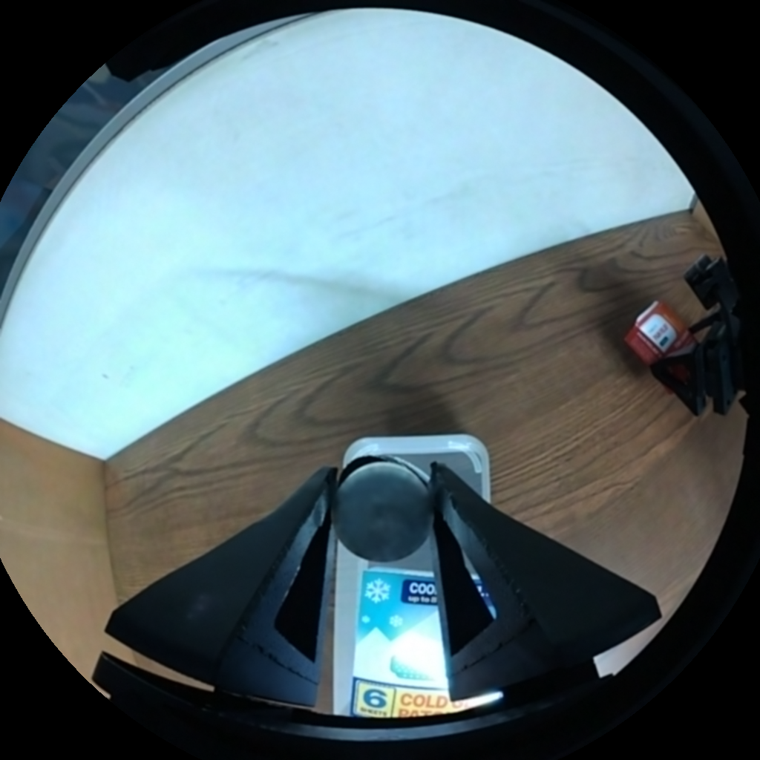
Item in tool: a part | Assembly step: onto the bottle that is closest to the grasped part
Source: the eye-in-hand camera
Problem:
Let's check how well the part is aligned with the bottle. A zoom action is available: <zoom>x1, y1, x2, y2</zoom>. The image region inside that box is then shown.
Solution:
<zoom>270, 390, 480, 600</zoom>
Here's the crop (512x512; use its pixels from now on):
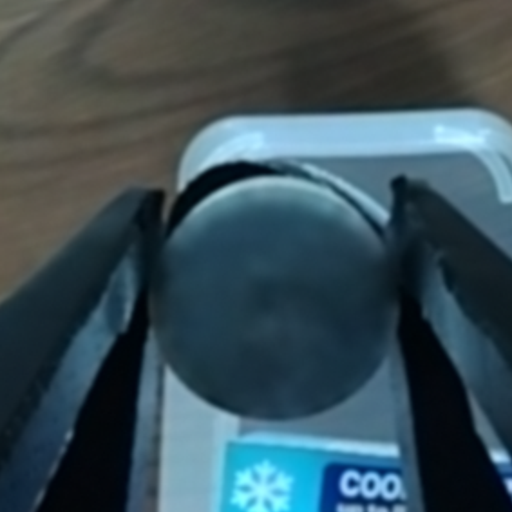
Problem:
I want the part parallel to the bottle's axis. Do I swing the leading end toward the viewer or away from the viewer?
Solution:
toward
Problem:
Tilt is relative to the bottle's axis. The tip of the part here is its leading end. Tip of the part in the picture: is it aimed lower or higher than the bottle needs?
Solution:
higher
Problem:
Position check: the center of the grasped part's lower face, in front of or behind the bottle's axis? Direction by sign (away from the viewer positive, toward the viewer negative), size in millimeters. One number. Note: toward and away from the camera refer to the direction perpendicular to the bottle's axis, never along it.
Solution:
-9.1
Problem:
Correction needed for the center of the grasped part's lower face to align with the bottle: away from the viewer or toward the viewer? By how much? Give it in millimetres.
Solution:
9.1 mm away
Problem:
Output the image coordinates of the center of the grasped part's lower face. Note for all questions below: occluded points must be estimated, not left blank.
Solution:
(274, 284)
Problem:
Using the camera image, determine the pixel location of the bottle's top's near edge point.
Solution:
(316, 244)
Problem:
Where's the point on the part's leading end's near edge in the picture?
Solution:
(384, 289)
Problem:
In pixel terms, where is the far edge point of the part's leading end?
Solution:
(164, 275)
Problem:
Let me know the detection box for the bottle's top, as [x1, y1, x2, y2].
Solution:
[161, 157, 316, 315]
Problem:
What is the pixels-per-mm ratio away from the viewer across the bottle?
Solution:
6.2
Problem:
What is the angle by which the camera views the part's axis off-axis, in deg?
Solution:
11.6
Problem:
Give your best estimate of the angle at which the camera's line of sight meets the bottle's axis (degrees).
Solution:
17.9
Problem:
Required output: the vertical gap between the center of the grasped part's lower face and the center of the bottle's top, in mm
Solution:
9.0
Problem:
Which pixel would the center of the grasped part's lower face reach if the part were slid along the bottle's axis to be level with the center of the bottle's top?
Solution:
(289, 284)
